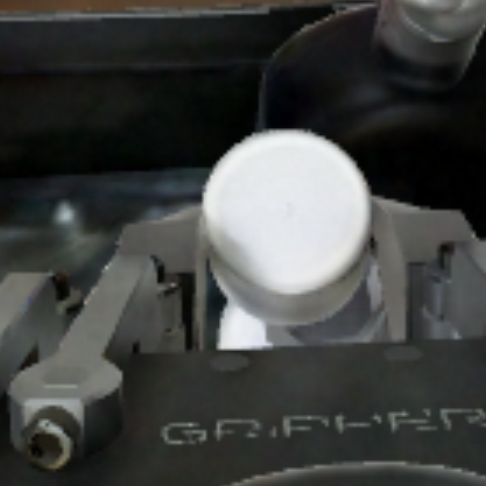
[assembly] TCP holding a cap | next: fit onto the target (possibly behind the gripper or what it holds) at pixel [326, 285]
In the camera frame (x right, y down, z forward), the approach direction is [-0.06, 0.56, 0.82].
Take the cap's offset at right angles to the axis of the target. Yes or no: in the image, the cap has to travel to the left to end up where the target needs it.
No
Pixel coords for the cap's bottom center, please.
(287, 244)
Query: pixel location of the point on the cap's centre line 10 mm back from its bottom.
(289, 226)
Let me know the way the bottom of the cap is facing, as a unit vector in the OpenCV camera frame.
[-0.04, 0.54, 0.84]
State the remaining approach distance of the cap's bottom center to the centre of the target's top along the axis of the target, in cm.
1.71 cm
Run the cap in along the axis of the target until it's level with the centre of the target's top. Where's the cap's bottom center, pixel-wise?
(283, 274)
